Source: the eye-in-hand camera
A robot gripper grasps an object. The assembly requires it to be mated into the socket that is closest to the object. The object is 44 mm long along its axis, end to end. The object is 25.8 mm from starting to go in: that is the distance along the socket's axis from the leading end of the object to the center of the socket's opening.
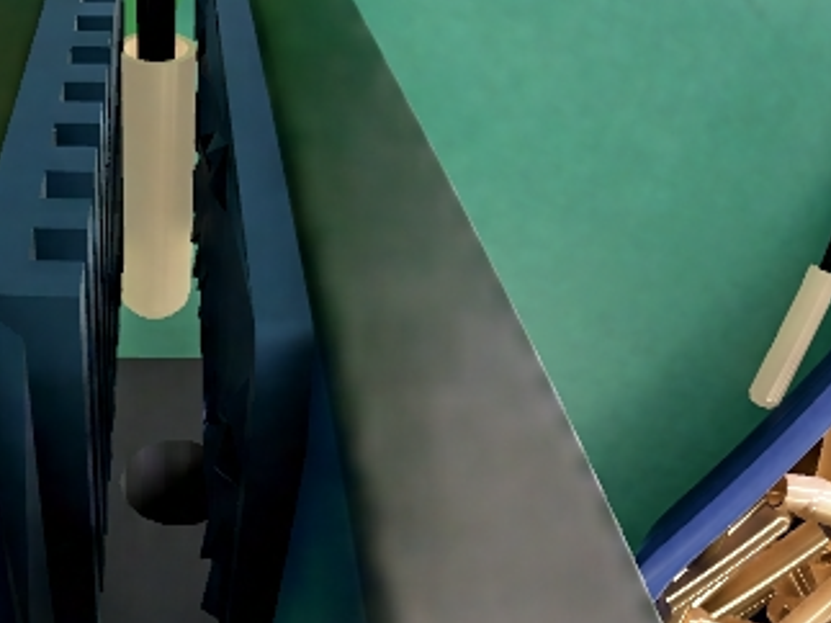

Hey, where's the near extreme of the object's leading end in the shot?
(153, 326)

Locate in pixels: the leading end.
(154, 304)

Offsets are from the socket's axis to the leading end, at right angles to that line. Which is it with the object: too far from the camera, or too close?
Too close to the camera, 3 mm.

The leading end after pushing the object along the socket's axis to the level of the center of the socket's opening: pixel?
(151, 504)

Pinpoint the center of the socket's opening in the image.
(178, 481)

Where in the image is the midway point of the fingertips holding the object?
(156, 79)

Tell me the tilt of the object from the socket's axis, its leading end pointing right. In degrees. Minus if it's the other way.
0
